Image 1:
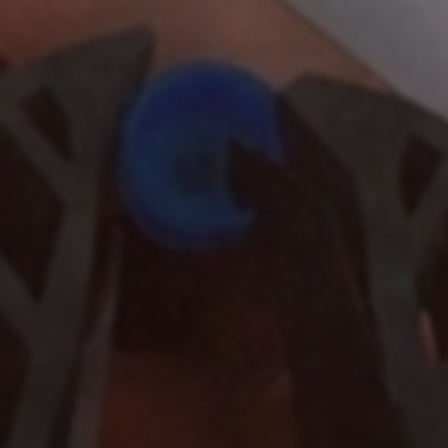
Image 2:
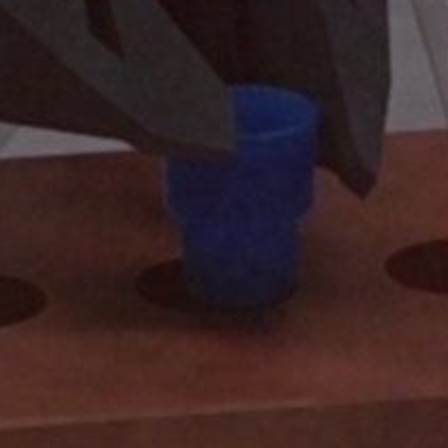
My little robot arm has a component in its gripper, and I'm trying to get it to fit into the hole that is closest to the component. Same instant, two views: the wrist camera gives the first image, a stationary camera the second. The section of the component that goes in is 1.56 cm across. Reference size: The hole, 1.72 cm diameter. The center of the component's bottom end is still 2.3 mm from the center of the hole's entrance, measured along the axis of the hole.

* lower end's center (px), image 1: (183, 197)
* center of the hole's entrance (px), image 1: (138, 269)
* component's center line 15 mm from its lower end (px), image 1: (203, 158)
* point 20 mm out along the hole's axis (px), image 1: (159, 226)
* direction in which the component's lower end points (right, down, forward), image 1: [-0.19, 0.33, 0.92]
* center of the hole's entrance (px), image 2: (216, 283)
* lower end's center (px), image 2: (240, 290)
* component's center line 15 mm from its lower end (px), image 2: (239, 154)
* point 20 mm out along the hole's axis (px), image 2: (214, 102)
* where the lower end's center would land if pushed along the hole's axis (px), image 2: (240, 311)
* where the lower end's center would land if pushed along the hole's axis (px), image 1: (180, 202)
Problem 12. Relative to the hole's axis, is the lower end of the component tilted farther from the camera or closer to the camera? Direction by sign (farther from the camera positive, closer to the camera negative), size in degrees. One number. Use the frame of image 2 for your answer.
1
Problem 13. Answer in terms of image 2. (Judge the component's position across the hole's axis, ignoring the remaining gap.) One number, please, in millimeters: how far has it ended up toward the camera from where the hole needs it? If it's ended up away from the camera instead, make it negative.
+8.0 mm
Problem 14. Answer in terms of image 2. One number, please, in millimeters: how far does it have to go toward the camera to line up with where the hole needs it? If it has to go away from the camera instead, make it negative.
-8.0 mm
